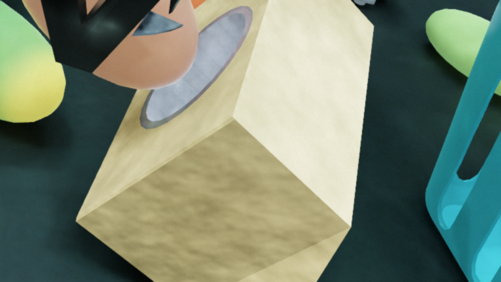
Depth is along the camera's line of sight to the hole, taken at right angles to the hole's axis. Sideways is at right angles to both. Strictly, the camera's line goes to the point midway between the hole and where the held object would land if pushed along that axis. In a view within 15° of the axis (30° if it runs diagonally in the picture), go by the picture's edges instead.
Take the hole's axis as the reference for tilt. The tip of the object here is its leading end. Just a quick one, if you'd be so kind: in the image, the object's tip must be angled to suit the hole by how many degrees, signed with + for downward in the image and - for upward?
-3°
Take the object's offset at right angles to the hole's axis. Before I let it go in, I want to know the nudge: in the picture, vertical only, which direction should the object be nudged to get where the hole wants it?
Up
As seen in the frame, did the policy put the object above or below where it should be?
Below
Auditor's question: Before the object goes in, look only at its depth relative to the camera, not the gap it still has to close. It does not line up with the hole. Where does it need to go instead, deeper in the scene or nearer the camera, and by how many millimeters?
Deeper in the scene, 6.8 mm
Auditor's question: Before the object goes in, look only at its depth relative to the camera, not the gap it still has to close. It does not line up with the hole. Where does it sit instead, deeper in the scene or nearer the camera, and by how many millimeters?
Nearer the camera, 6.8 mm
